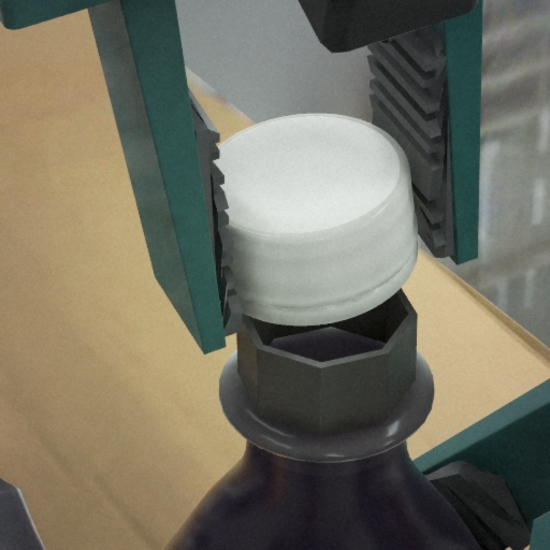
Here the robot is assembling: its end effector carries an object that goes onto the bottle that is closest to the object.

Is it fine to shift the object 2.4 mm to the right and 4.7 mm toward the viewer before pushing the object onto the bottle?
No. Swing the object's upper end 6° to the right and 3° away from the viewer, pivoting on its leading end. Then make that move, and slide it straight on.

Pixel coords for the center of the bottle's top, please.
(325, 310)

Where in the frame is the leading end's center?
(312, 258)

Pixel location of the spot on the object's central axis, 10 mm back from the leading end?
(306, 213)

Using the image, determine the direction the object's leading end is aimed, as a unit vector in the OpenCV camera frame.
[0.11, 0.77, 0.63]

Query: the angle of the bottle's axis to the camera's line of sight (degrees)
52

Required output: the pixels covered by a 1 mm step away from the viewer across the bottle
3.5

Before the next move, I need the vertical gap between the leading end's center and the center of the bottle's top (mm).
7.7

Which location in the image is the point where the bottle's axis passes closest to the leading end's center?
(326, 274)

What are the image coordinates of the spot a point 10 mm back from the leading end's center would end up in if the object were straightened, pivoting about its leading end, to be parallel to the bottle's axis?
(313, 211)

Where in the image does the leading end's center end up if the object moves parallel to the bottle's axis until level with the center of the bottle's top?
(312, 293)
